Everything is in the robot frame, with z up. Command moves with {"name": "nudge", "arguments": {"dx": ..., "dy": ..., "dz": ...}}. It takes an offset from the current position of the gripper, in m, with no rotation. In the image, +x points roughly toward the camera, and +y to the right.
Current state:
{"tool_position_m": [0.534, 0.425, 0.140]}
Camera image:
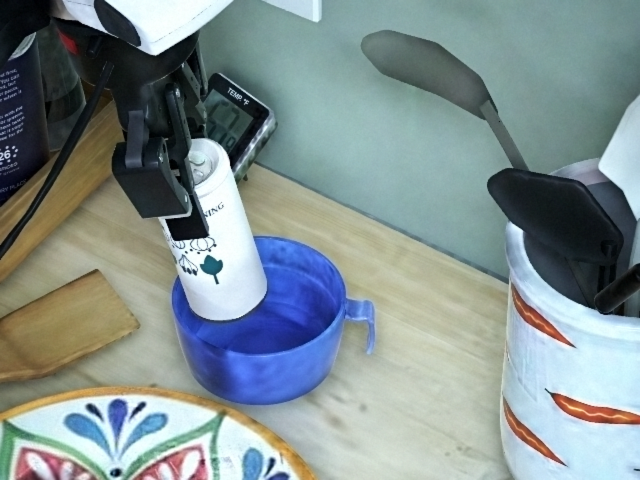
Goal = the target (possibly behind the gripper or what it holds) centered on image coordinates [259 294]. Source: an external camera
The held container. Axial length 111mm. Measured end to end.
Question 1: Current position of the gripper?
[0.534, 0.425, 0.140]
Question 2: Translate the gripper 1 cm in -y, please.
{"name": "nudge", "arguments": {"dx": 0.000, "dy": -0.010, "dz": 0.000}}
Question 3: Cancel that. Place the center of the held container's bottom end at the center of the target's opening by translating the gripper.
{"name": "nudge", "arguments": {"dx": -0.017, "dy": 0.016, "dz": -0.016}}
